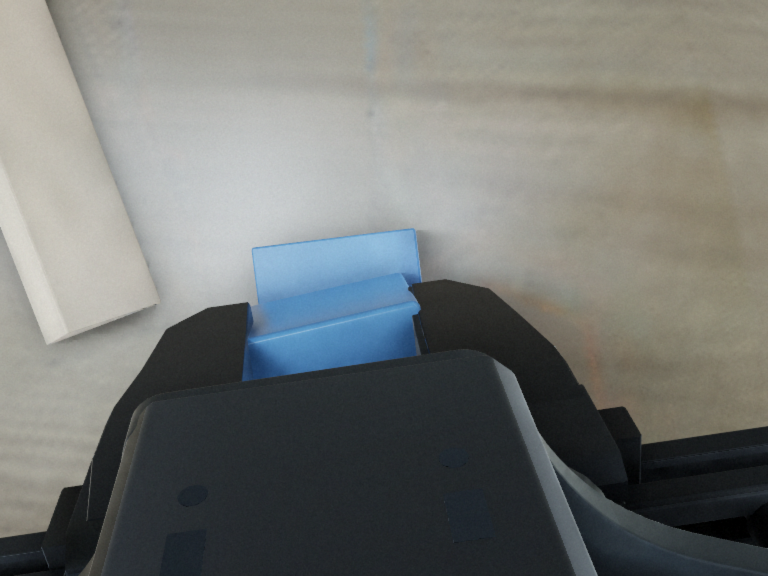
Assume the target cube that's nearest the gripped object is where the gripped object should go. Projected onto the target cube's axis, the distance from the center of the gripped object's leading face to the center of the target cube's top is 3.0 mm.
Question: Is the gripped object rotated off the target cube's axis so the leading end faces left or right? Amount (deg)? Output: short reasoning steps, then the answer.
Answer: Leading end at [343, 368]
10 mm back along its center line: [343, 382]
If it were straight, that would be at [337, 377]
The difference has a component of 6.1 px right
At about 6.2 px/mm, that's 6.1 / 6.2 = 1.0 mm
Its tail end leans asin(1.0 / 10) = 6° that way, so its leading end points left
Answer: 6° left
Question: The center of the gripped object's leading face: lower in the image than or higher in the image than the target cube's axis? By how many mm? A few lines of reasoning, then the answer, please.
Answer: Leading end at [343, 368], target cube at [343, 322]
Gap along the axis ≈ 3.0 mm
Pushed straight on, it lands at [344, 365]
Its miss has a component of 43.2 px toward the bottom of the picture
Scale that way ≈ 5.67 px/mm
Offset = 43.2 / 5.67 = 7.6 mm
Answer: 7.6 mm lower
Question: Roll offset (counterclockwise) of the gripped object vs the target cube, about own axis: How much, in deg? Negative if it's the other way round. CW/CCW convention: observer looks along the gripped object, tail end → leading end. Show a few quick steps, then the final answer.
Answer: Across its leading end, its midline runs from [266, 385] to [419, 350]
Matched to the target cube, that would run from [264, 378] to [420, 357]
So it's rolled about 6° counterclockwise
Answer: 6
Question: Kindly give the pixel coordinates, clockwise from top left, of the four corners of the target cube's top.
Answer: [250, 247], [415, 226], [435, 397], [271, 415]
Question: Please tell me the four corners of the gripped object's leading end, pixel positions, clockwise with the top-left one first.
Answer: [246, 306], [401, 270], [436, 427], [285, 462]
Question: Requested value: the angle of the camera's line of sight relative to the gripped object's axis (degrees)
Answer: 14
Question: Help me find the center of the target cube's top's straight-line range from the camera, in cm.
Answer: 15.5 cm
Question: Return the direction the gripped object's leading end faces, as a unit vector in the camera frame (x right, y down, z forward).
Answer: [-0.06, -0.15, 0.99]
